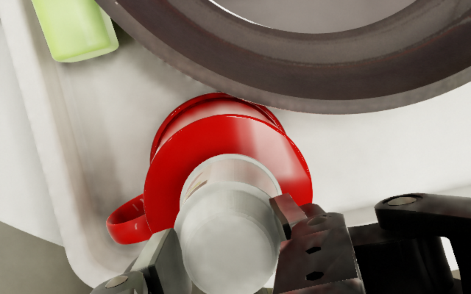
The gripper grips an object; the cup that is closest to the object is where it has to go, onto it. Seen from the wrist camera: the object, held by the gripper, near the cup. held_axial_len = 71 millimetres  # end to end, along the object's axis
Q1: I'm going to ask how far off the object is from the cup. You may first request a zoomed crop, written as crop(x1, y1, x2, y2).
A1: crop(40, 4, 330, 294)
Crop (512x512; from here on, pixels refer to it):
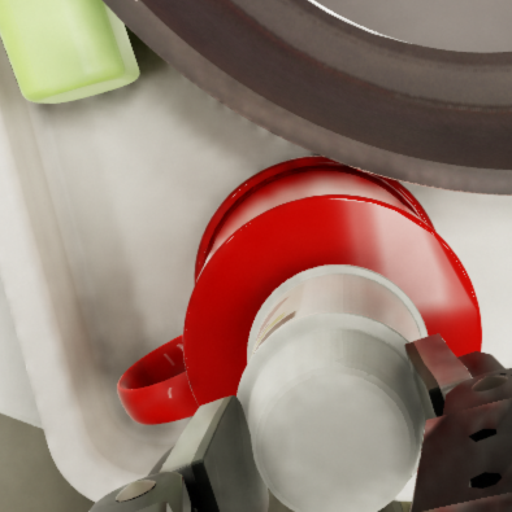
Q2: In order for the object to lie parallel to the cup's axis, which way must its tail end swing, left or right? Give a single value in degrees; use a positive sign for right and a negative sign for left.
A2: 4
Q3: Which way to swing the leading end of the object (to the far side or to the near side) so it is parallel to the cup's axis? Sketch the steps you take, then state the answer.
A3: If it were straight, the object would be seen about 19° from end-on
It's seen about 13° from end-on
Its tail end leans 19 - 13 = 6° to the near side, so its leading end points to the far side
Answer: near side
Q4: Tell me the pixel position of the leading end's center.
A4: (338, 353)
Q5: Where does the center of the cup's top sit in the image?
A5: (335, 344)
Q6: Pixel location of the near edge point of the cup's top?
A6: (298, 198)
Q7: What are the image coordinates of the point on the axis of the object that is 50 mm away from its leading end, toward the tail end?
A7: (336, 411)
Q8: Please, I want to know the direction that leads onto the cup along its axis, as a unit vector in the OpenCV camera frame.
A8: [-0.09, -0.18, 0.98]
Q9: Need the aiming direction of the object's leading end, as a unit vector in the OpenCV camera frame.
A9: [0.00, -0.09, 1.00]
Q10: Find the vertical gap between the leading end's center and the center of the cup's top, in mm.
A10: 8.7 mm
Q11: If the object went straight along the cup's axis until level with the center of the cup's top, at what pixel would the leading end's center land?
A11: (336, 343)
